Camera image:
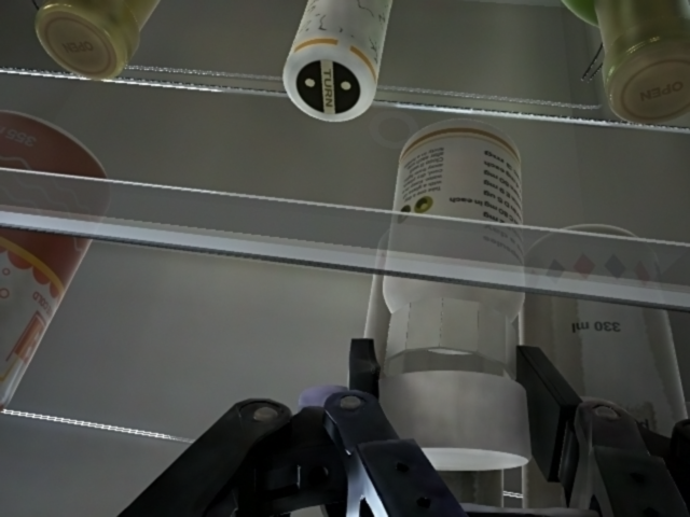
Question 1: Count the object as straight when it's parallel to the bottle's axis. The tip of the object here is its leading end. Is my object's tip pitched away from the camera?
No.
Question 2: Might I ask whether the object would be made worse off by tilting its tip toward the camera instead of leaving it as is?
Yes
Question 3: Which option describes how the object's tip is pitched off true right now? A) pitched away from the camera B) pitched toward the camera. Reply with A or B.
B
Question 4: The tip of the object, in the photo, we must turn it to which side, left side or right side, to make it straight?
right
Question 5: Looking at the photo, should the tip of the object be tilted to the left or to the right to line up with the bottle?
To the right.
